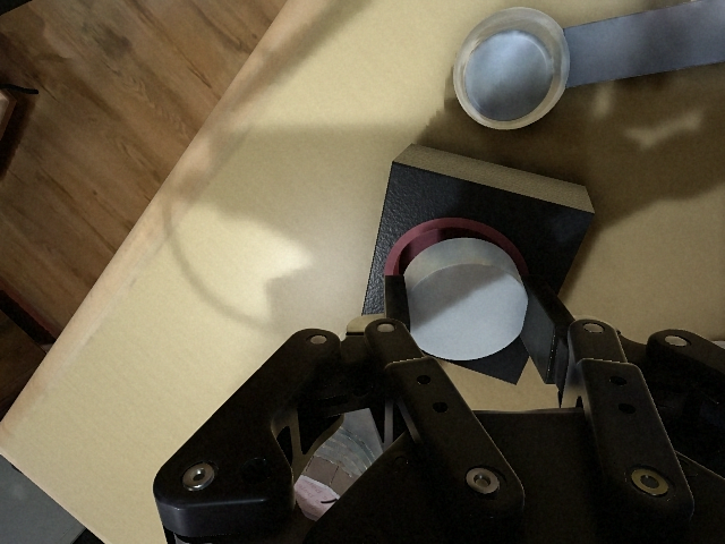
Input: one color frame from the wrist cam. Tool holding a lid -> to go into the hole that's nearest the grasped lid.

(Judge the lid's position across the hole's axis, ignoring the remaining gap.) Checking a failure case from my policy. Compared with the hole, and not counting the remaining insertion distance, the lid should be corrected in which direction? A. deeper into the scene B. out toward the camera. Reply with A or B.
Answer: A
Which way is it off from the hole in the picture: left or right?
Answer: Right
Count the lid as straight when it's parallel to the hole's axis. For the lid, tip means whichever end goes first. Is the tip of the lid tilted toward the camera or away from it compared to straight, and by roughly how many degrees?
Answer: Toward the camera, 4°
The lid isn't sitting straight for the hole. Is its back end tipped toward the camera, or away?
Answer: Away
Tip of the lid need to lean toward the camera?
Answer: No
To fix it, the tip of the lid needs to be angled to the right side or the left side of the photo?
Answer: It needs to be angled to the right side.
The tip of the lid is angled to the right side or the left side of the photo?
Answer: It is angled to the left side.
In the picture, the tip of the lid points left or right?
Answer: left
